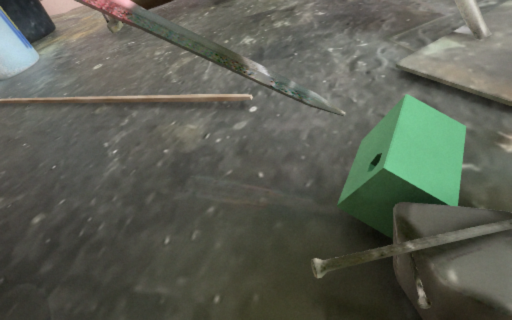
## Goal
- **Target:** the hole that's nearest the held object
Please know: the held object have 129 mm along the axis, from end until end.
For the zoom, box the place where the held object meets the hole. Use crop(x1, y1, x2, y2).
crop(240, 10, 440, 210)
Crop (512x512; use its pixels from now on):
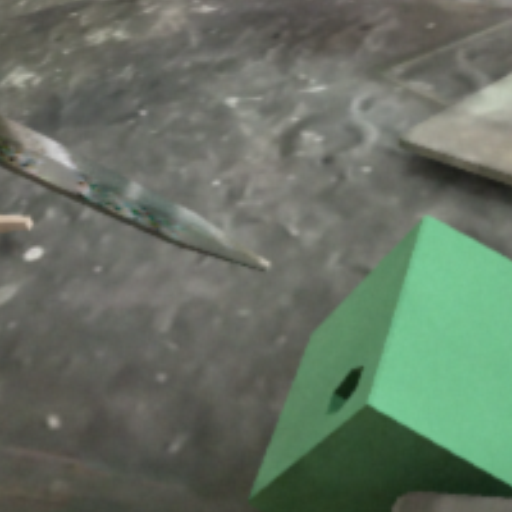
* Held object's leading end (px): (268,268)
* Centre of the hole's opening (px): (344,390)
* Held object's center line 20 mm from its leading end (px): (130,204)
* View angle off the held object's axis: 79°
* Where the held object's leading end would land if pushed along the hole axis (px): (377,329)
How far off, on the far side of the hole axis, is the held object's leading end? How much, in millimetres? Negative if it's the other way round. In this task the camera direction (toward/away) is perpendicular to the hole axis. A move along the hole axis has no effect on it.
3
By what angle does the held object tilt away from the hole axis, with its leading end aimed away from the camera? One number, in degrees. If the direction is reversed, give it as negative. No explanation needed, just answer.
4
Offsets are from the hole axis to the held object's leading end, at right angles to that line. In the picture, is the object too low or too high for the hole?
It's too high in the picture.
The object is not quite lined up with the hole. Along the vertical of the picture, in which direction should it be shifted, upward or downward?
Downward
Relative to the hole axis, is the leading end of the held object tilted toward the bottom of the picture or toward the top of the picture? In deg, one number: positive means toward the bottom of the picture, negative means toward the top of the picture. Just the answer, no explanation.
-4
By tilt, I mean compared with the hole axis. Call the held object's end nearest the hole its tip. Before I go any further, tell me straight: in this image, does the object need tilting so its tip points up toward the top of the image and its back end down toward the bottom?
No
